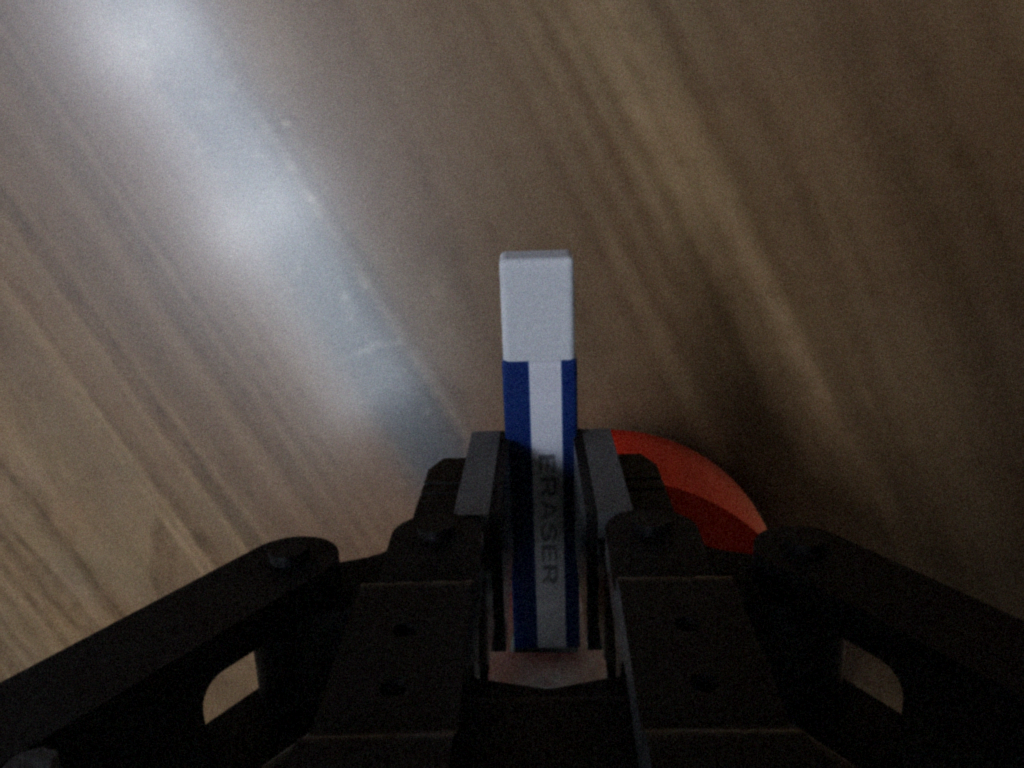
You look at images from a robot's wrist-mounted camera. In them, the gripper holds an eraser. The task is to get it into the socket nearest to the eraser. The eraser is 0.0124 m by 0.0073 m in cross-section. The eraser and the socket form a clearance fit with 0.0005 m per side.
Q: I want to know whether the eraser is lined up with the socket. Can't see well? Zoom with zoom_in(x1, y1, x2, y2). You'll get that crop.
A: zoom_in(300, 390, 670, 760)
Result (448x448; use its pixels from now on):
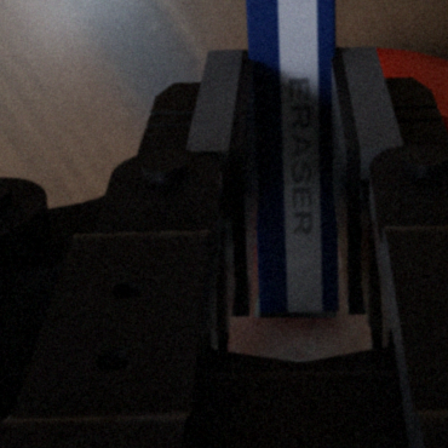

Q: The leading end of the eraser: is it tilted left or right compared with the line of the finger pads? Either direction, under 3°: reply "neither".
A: neither

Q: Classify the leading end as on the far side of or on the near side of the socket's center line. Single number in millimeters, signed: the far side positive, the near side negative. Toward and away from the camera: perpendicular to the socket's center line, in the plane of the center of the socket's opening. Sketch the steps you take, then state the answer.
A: Leading end at x=298, y=298, socket at x=296, y=304
Gap along the axis ≈ 3.3 mm
Pushed straight in, it lands at x=299, y=317
Its miss has a component of 13.0 px to the near side
Scale that way ≈ 3.18 px/mm
Offset = 13.0 / 3.18 = 4.1 mm
=> -4.1

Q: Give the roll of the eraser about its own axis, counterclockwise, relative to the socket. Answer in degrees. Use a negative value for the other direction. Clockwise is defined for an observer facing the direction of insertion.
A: 4

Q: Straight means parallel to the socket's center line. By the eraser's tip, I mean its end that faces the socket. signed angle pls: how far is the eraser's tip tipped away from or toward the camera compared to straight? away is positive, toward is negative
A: +9°

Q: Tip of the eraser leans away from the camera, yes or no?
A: Yes

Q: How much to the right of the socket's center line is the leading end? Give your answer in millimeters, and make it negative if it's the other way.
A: 0.4

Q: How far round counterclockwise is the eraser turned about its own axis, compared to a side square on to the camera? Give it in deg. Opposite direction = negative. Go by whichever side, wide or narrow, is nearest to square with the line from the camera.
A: 0

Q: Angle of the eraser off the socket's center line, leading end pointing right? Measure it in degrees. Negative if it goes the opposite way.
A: 0
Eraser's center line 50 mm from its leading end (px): x=290, y=8
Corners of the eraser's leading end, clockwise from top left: x=260, y=285, x=336, y=283, x=339, y=312, x=259, y=314
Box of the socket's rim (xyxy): [253, 292, 337, 318]
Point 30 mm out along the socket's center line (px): x=289, y=131
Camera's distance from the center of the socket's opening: 18.2 cm
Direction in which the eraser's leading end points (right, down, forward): [0.04, 0.93, 0.37]
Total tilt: 9°
